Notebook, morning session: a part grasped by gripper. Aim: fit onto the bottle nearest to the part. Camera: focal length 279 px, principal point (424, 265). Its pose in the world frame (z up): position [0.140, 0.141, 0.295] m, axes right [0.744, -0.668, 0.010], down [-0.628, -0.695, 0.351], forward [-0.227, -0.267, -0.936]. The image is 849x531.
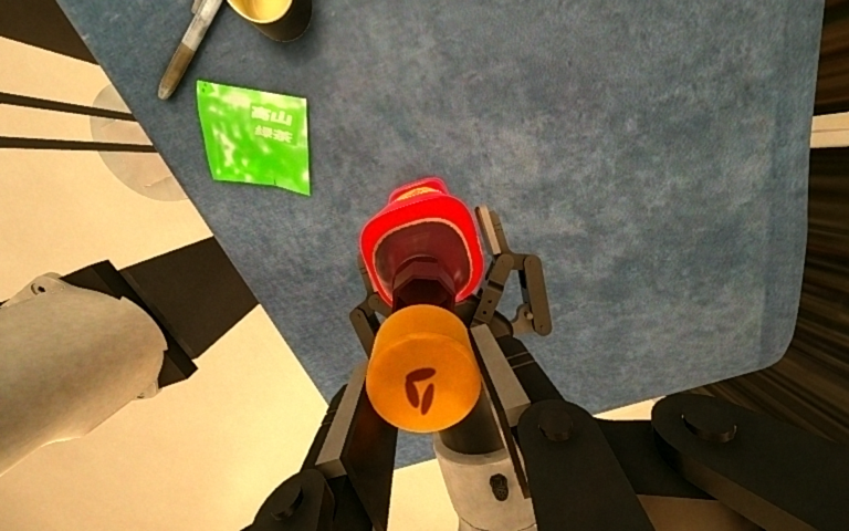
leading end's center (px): (422, 348)
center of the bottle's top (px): (423, 304)
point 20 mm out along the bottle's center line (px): (424, 336)
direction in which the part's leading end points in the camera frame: [-0.02, -0.27, 0.96]
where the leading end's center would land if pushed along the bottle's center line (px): (422, 317)
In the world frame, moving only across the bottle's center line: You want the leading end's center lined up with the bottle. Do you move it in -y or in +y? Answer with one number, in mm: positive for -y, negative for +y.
-3.9
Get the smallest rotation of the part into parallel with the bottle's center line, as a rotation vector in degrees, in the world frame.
[3, -4, 0]
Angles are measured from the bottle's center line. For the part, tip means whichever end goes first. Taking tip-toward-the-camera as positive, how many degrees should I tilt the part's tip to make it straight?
5 degrees
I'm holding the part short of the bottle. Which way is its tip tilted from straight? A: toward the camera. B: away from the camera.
B
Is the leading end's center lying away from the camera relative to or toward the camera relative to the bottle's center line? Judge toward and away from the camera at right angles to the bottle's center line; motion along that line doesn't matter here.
away
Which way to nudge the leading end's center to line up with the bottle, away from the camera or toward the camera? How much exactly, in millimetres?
5.5 mm toward
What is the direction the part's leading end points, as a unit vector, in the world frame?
[-0.06, -0.06, -1.00]
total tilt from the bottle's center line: 5°
